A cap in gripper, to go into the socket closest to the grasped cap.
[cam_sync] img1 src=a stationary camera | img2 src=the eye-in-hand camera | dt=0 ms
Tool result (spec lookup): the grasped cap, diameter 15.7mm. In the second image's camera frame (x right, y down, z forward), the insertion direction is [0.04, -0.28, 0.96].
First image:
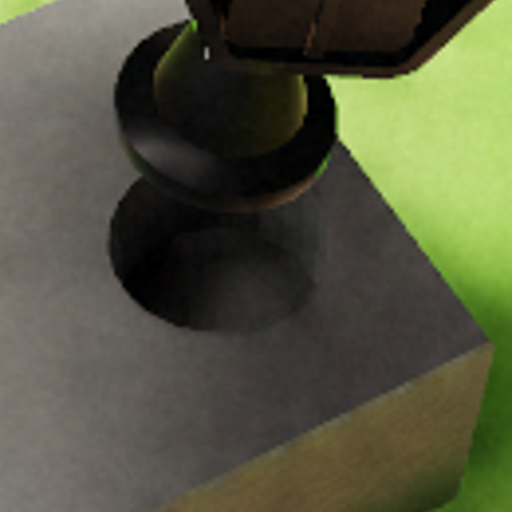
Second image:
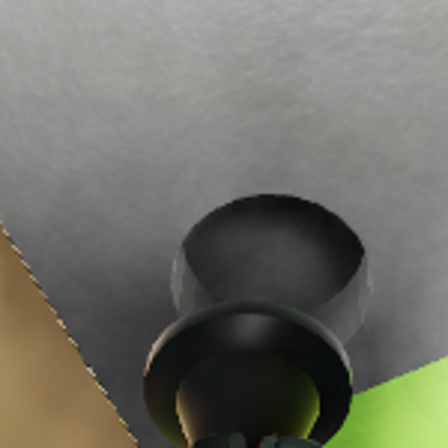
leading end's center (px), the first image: (220, 131)
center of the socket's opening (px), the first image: (218, 239)
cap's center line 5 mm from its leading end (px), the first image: (233, 82)
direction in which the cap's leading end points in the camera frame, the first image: [-0.13, 0.41, 0.90]
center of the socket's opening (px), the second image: (271, 285)
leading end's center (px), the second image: (248, 372)
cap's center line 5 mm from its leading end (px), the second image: (247, 415)
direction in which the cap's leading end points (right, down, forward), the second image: [0.03, -0.43, 0.90]
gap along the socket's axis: 15 mm
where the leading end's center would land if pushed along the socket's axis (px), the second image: (254, 285)
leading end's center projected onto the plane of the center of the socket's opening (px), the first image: (220, 254)
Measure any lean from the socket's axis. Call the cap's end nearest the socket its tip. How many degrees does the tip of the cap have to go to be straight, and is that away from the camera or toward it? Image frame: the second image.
9°, away from the camera
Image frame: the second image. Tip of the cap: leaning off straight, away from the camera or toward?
Toward
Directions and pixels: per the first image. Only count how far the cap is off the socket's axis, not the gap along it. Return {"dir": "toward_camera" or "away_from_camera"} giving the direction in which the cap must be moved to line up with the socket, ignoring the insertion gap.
{"dir": "away_from_camera"}
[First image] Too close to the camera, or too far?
Too close.
